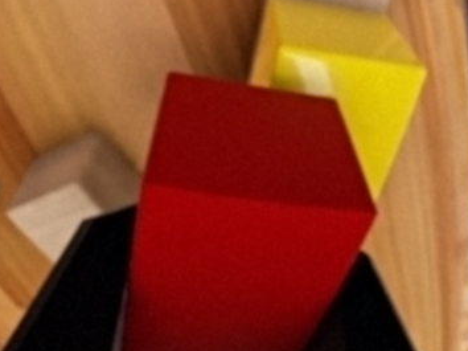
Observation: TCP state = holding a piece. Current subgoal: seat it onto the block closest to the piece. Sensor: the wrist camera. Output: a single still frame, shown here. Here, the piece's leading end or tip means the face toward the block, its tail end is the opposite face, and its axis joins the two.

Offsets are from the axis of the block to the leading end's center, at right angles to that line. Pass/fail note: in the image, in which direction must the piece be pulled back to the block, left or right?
Right

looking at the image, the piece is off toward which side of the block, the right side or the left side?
the left side
